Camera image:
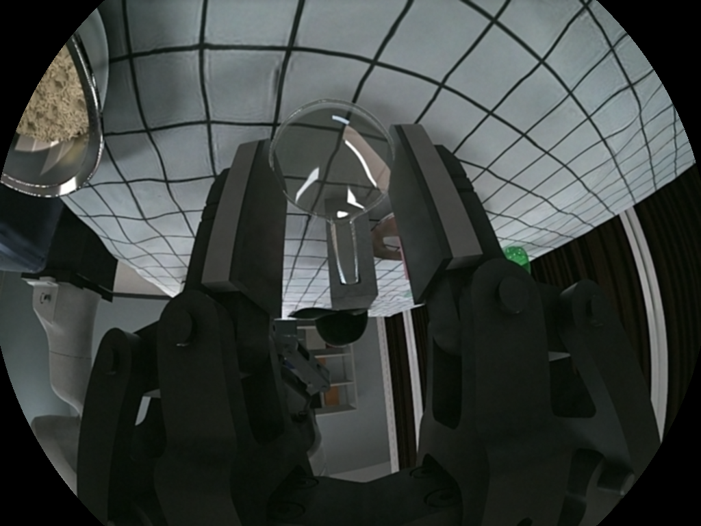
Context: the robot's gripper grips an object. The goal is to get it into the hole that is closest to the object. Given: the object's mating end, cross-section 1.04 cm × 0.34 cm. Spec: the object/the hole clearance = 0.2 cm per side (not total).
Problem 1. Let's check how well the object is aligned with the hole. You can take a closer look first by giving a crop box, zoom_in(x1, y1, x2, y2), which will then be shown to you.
zoom_in(310, 240, 410, 340)
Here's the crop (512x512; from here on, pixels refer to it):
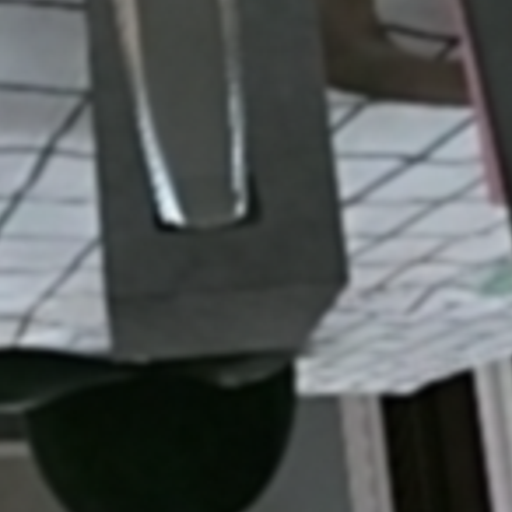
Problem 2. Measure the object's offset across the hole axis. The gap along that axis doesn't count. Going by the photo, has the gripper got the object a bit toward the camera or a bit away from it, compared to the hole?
A bit toward the camera, 3 mm.
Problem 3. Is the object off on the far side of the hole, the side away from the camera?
No
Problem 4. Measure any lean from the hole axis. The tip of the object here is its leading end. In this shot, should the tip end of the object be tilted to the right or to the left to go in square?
It should be tilted to the left.
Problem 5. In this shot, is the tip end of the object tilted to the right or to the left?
It's tilted to the right.
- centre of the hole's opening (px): [207, 201]
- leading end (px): [205, 217]
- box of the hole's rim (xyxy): [153, 173, 262, 231]
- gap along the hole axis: 3 mm
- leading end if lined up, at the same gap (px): [208, 194]
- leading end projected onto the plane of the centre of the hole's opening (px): [204, 224]
